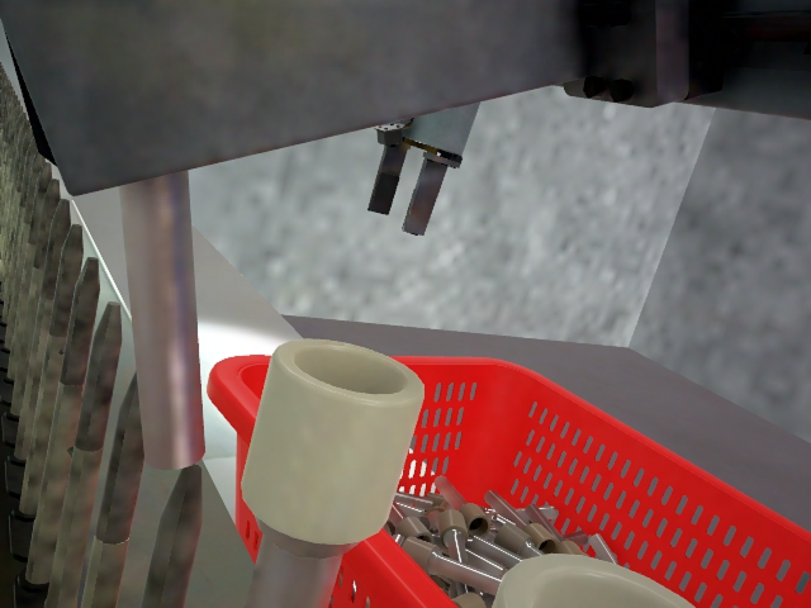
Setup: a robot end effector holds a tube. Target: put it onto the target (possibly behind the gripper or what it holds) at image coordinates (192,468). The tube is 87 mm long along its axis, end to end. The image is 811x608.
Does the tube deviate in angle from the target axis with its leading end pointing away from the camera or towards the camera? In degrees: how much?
Away, 3 degrees
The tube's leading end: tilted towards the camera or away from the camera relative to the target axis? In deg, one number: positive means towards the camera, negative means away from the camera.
-3
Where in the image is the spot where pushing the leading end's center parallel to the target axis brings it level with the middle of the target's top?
[172, 465]
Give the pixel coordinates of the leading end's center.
[175, 453]
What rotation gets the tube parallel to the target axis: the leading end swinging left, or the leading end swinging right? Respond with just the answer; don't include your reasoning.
Left
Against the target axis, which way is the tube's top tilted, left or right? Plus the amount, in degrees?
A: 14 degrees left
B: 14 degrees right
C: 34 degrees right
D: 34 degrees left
A
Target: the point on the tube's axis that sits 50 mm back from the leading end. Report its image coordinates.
[156, 218]
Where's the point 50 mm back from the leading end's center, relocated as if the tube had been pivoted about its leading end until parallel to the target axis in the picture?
[223, 222]
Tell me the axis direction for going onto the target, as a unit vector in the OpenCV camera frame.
[-0.26, 0.94, 0.24]
